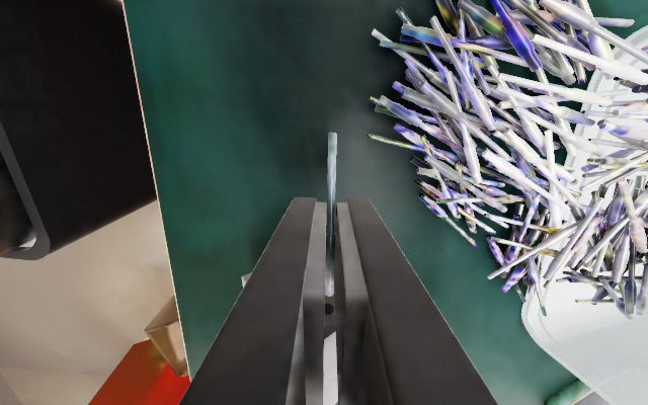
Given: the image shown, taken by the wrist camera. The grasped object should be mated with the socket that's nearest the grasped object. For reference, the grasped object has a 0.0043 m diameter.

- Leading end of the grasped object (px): x=329, y=293
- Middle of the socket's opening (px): x=327, y=308
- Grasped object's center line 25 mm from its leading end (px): x=330, y=224
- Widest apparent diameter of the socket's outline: 14 px
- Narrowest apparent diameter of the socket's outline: 11 px
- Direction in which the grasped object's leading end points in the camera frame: [-0.01, 0.95, 0.31]
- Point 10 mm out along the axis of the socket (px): x=328, y=289
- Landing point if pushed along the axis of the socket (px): x=327, y=328
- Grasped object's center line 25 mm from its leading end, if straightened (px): x=332, y=227
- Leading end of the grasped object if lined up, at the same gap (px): x=328, y=276
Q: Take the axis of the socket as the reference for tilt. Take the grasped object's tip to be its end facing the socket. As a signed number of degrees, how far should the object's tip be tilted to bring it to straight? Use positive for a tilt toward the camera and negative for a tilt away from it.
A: -4°
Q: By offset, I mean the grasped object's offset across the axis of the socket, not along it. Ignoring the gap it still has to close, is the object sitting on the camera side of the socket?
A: Yes
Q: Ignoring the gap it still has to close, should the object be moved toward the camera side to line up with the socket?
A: No
